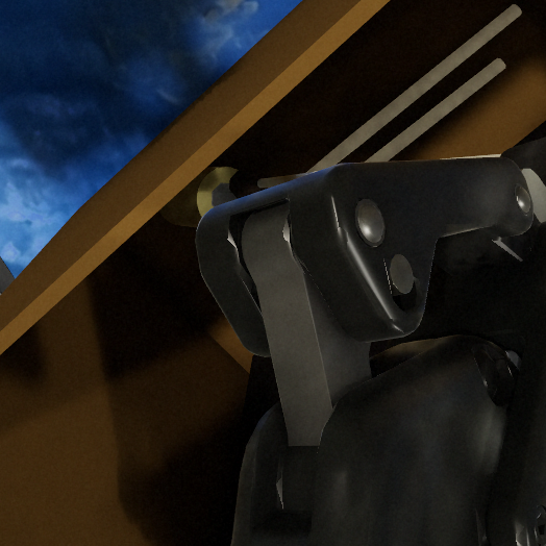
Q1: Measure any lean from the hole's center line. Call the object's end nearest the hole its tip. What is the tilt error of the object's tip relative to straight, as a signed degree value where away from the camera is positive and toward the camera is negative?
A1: -3°
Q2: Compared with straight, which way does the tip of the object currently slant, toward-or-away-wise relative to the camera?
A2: Toward the camera
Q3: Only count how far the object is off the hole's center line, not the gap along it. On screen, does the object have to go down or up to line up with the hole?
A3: Down
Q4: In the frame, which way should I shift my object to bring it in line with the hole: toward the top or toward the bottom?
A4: bottom
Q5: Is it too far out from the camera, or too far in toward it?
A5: Too far in toward the camera, 4 mm.
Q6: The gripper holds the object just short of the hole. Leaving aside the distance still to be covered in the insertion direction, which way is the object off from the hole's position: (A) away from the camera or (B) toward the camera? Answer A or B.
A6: B
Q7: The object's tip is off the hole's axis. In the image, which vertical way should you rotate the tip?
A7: Up
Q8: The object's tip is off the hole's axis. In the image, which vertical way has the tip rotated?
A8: Down
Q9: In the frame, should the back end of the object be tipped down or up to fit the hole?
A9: down
